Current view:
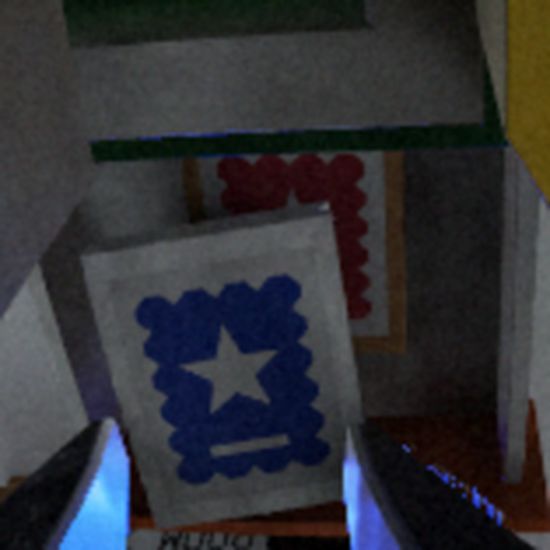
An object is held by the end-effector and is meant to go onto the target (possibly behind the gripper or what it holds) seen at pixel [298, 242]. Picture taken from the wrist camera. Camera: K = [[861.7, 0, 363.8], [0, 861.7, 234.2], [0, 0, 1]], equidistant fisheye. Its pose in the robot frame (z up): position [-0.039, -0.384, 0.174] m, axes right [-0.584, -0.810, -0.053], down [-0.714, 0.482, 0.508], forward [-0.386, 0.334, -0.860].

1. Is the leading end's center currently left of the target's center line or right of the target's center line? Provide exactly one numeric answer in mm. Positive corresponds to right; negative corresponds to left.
-4.2
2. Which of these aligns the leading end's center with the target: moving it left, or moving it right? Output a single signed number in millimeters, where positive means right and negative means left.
4.2
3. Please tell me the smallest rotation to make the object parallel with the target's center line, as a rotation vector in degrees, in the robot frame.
[-16, -5, 0]
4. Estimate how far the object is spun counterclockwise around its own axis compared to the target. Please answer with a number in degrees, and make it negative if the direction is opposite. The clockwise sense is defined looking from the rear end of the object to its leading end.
6
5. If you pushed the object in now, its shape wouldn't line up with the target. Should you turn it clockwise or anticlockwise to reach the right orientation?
Turn it clockwise.
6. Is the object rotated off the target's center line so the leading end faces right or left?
left
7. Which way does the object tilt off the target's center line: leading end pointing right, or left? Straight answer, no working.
left
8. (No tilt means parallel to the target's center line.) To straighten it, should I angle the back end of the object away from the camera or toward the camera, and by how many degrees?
Away from the camera, 16 degrees
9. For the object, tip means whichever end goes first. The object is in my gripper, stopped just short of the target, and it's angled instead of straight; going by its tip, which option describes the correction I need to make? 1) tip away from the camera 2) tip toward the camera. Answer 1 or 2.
2
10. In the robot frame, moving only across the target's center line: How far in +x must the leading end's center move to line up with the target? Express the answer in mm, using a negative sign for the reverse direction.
3.3
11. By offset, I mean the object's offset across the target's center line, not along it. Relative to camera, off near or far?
Far
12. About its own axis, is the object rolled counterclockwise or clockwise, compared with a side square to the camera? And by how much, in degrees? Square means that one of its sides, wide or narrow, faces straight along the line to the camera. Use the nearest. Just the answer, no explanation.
counterclockwise, 12°
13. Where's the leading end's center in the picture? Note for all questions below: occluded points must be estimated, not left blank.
(235, 365)
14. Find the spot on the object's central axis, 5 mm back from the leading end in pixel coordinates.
(235, 382)
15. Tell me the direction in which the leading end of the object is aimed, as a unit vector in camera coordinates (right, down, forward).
[-0.13, -0.30, 0.95]
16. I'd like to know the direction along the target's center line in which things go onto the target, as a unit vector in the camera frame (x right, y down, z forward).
[0.05, -0.51, 0.86]
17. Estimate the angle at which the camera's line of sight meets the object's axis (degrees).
26°
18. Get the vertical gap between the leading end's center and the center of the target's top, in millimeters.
18.0 mm
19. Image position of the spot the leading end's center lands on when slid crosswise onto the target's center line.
(281, 314)
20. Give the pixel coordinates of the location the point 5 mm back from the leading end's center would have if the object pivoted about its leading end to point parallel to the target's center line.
(229, 389)
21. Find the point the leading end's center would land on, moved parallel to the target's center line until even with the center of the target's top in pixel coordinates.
(256, 291)
